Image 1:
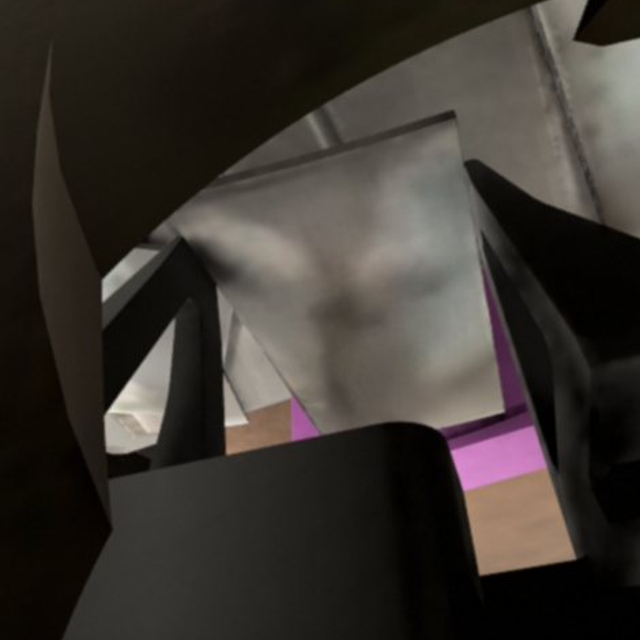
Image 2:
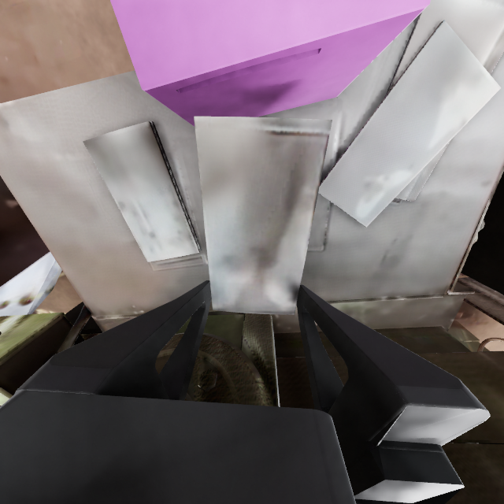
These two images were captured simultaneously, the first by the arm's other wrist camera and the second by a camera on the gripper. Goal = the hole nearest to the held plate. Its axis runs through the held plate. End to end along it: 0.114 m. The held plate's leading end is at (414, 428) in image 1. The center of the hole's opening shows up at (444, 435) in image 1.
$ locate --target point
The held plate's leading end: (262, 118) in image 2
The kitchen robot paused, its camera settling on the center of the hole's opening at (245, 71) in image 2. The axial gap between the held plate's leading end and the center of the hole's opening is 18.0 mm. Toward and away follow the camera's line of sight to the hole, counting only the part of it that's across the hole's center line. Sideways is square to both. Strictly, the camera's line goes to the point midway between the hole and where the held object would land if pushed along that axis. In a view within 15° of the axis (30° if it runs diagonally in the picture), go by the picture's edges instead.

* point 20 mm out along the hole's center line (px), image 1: (422, 412)
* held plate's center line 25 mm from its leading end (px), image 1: (399, 390)
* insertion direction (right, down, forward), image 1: [0.45, 0.50, 0.74]
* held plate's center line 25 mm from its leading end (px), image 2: (259, 180)
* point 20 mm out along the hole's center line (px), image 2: (253, 128)
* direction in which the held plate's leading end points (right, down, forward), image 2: [0.03, -0.90, -0.44]
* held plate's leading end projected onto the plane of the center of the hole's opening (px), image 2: (254, 62)
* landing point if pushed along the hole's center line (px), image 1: (434, 448)
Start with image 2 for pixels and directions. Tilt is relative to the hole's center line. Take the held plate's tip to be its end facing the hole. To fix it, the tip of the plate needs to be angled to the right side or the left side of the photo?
It needs to be angled to the left side.
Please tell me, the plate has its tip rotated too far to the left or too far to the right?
Too far to the right.
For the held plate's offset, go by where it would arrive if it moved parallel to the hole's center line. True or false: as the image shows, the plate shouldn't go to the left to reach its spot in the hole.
False
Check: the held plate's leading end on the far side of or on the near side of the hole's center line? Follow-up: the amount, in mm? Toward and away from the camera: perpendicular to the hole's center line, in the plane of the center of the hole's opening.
near side, 3.7 mm
